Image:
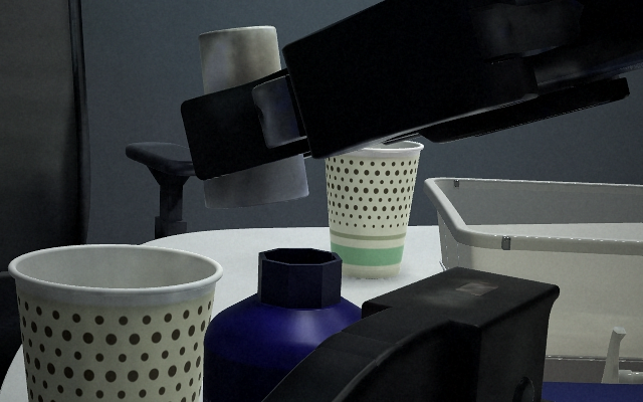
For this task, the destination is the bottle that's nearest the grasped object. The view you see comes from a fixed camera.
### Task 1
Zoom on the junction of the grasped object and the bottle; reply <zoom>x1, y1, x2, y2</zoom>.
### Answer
<zoom>120, 10, 440, 330</zoom>
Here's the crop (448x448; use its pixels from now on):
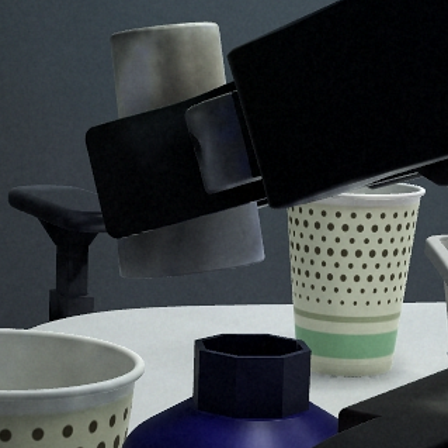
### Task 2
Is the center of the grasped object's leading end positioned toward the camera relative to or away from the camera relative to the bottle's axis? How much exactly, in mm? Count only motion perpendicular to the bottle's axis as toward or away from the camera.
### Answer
Away, 7.5 mm
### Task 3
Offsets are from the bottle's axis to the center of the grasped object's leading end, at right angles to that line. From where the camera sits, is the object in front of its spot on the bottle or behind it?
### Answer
behind
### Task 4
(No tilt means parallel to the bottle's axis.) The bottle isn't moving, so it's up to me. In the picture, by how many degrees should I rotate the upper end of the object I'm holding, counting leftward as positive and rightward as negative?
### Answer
-9°
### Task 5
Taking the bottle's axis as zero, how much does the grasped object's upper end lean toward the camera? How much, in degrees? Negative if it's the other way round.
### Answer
-4
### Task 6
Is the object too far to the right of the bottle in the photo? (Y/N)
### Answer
N
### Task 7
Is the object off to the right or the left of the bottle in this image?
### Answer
The left
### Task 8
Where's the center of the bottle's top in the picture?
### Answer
[252, 345]
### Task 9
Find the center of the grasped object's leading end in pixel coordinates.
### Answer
[192, 268]
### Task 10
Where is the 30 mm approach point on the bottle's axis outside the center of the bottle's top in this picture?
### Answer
[257, 191]
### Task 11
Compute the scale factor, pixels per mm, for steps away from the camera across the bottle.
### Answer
1.1
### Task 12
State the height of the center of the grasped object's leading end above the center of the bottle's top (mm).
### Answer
13.5 mm
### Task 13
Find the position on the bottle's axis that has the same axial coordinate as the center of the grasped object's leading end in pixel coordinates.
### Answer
[254, 276]
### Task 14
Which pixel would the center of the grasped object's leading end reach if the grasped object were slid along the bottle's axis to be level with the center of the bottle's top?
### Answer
[190, 335]
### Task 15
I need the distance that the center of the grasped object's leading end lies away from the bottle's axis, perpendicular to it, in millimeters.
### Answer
14.3 mm
